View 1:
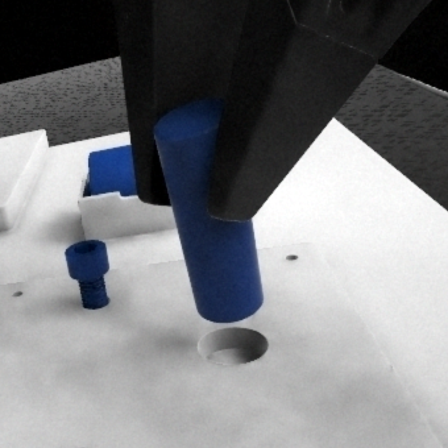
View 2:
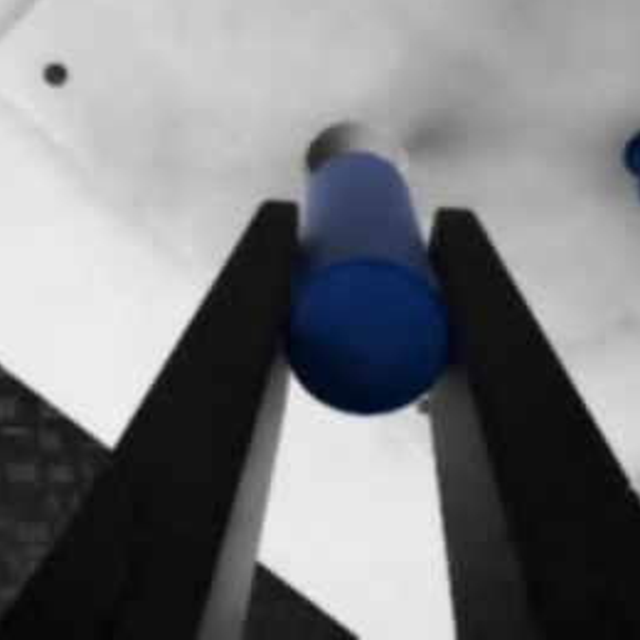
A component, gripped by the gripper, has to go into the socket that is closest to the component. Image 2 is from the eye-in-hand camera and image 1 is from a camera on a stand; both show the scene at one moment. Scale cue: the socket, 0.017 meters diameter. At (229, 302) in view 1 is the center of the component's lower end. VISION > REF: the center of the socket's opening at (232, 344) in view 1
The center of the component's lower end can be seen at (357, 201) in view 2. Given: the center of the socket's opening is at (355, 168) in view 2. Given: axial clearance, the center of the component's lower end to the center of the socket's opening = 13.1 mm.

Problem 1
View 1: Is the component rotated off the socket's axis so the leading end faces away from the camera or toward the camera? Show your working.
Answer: If it were straight, the component would be seen about 60° from end-on
It's seen about 50° from end-on
Its rear end leans 60 - 50 = 10° toward the camera, so its leading end points away from the camera
=> Away
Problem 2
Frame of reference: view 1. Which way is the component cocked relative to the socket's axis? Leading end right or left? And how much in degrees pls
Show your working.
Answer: Leading end at (229, 302)
30 mm back along its center line: (209, 200)
If it were straight, that would be at (223, 187)
The difference has a component of 14.4 px left
At about 4.81 px/mm, that's 14.4 / 4.81 = 3.0 mm
Its rear end leans asin(3.0 / 30) = 6° that way, so its leading end points right
=> 6° right
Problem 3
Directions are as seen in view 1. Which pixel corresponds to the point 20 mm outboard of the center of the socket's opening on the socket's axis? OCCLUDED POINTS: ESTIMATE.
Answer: (228, 277)
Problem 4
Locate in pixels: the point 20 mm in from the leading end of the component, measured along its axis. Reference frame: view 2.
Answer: (360, 243)
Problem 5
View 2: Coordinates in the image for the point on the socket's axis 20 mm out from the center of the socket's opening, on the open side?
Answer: (361, 226)
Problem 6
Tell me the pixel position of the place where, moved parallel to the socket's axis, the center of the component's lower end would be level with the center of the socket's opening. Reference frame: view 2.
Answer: (353, 166)
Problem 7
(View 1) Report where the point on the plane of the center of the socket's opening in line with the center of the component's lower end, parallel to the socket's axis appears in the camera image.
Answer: (231, 346)
